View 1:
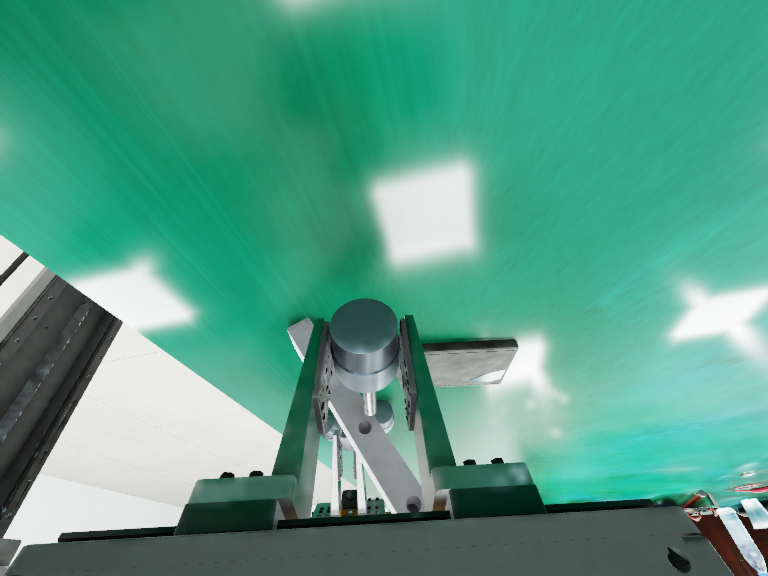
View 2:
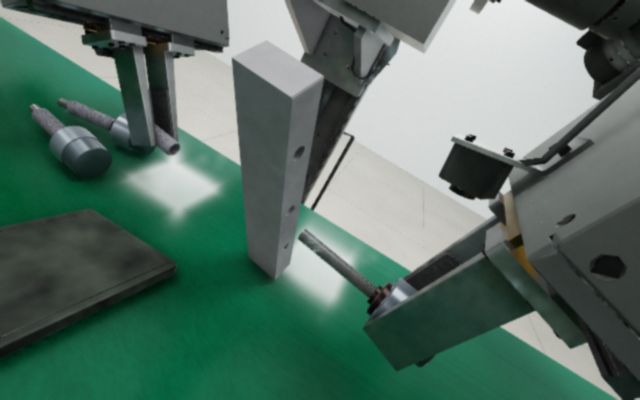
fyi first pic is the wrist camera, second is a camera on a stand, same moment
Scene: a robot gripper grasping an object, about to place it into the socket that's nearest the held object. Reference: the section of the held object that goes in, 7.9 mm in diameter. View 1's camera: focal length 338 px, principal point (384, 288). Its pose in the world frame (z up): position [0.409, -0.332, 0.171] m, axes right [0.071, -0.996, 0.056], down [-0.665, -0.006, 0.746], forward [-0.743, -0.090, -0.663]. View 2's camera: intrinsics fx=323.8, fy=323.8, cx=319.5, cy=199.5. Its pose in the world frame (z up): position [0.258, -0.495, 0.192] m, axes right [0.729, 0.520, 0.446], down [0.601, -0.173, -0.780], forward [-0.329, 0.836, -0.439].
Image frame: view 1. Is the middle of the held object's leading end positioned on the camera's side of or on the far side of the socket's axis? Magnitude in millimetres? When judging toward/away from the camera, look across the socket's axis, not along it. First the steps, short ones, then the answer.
View 1: leading end at (370, 409), socket at (365, 427)
View 2: leading end at (302, 234), socket at (290, 210)
Let g be the gap along the axis, d the offset away from view 1's camera, and s the offset to the right in view 1
s ≈ 5.0 mm
In view 1 it looks 9.4 mm out along the axis: 0.33 g + 0.94 d - 0.03 s = 9.4
In view 2 it looks 14.0 mm out along the axis: 0.95 g + 0.19 d - 0.23 s = 14.0
Solving: g = 15.0 mm, d = 4.9 mm
Answer: far side, 4.9 mm
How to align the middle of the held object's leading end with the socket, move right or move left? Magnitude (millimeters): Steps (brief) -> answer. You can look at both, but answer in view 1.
Leading end at (370, 409), socket at (365, 427)
Gap along the axis ≈ 15.0 mm
Pushed straight in, it lands at (371, 418)
Its miss has a component of 7.7 px right
Scale that way ≈ 1.53 px/mm
Offset = 7.7 / 1.53 = 5.0 mm
Answer: left, 5.0 mm
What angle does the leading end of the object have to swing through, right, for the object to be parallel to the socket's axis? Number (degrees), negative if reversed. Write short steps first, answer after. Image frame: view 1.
Leading end at (370, 409)
50 mm back along its center line: (367, 371)
If it were straight, that would be at (365, 371)
The difference has a component of 2.0 px right
At about 1.94 px/mm, that's 2.0 / 1.94 = 1.0 mm
Its back end leans asin(1.0 / 50) = 1° that way, so its leading end points left
Answer: 1
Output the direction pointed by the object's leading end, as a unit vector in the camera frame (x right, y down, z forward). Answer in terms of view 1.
[0.00, 0.67, 0.75]
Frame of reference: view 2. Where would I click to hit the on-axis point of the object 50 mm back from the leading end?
(369, 290)
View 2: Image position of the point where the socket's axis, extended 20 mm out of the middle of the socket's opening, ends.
(316, 230)
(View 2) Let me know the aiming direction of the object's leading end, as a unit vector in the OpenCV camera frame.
[-0.76, -0.59, 0.27]
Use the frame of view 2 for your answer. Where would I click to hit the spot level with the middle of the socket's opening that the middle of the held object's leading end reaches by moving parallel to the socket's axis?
(283, 219)
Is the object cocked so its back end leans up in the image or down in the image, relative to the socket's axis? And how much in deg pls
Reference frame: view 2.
down, 1°
